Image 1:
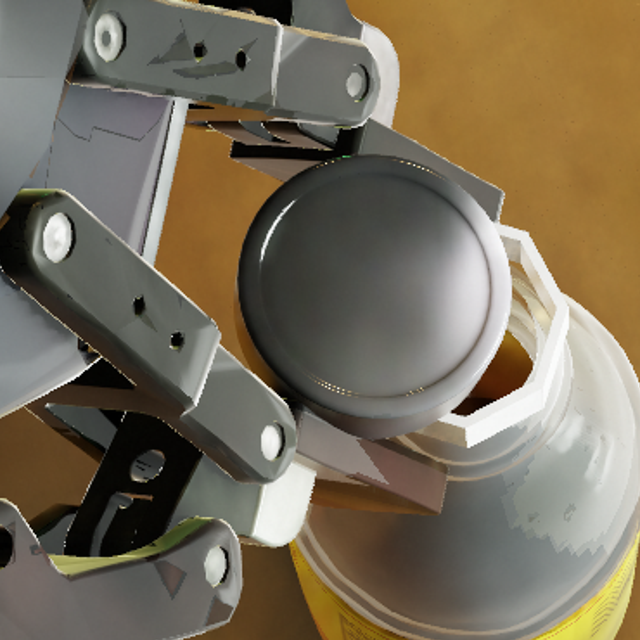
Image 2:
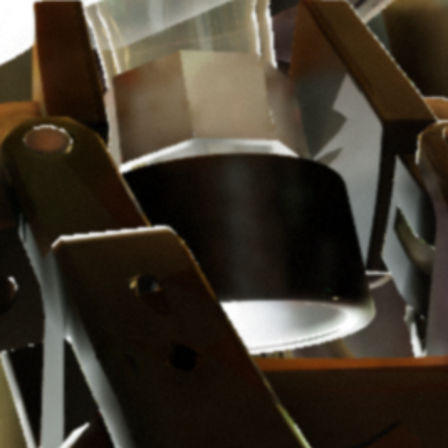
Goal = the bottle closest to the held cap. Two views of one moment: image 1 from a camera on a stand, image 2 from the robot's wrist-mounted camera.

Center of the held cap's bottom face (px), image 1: (365, 310)
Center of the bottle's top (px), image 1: (454, 317)
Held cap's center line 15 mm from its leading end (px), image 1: (374, 288)
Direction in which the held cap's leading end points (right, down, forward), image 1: [-0.07, 0.17, 0.98]
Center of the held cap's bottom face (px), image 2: (210, 195)
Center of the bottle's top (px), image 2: (209, 184)
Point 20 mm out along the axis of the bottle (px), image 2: (233, 327)
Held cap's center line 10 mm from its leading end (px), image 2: (221, 273)
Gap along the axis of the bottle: 7 mm
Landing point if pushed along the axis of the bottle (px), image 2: (202, 148)
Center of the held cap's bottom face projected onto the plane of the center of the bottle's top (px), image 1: (366, 321)
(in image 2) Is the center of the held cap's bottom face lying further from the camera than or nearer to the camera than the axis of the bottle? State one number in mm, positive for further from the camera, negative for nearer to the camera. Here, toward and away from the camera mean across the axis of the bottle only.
-12
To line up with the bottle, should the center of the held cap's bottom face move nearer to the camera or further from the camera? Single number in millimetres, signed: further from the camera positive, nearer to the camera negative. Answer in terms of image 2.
12
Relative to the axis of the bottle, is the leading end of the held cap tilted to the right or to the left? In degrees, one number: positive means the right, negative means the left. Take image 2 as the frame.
1
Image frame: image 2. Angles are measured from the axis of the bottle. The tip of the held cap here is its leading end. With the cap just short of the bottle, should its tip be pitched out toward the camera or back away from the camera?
Back away from the camera
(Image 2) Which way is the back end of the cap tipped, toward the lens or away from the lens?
Away from the lens
